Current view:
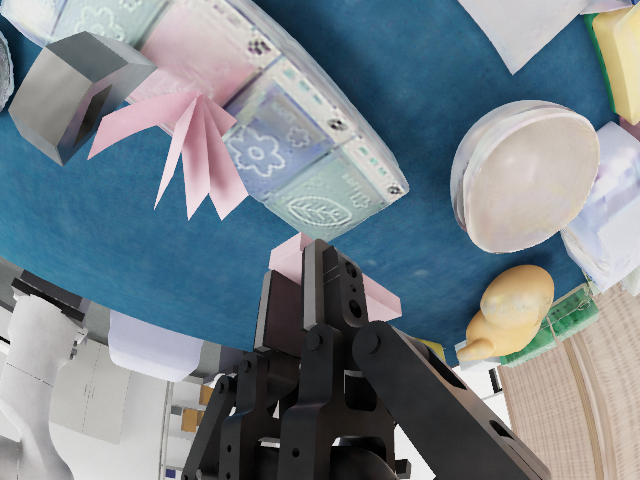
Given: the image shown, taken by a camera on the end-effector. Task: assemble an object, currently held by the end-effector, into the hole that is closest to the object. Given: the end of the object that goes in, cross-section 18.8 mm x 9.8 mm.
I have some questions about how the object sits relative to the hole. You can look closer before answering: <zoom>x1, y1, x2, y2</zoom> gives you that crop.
<zoom>10, 0, 360, 350</zoom>
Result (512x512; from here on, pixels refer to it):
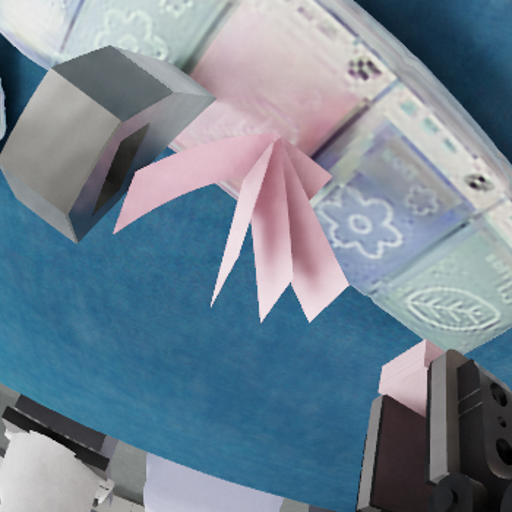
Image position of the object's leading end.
(401, 366)
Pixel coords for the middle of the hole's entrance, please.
(120, 168)
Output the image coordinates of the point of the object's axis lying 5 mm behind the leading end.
(414, 374)
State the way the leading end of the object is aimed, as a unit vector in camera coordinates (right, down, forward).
[-0.69, -0.48, -0.55]
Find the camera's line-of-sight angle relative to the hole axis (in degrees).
74
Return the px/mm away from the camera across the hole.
1.1
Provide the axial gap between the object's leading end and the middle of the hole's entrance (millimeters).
87.8
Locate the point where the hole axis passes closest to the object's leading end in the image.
(400, 362)
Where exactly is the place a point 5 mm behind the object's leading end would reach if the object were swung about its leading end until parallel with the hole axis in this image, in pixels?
(414, 374)
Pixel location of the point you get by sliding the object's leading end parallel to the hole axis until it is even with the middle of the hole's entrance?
(116, 169)
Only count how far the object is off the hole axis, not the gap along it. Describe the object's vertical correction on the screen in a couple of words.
Move it up
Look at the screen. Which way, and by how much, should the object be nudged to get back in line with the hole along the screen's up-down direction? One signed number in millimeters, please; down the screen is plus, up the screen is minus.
-0.7 mm
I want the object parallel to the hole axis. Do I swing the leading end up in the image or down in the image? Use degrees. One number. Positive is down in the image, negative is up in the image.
-1
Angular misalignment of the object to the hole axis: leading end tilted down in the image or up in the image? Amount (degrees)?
1° down
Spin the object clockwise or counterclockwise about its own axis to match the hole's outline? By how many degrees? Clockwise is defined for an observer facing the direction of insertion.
6° clockwise
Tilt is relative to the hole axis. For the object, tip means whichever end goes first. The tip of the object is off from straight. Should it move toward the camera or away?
toward
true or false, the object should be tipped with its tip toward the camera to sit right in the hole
true
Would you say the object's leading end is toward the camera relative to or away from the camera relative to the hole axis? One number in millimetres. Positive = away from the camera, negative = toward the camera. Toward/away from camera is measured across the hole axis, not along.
-1.6
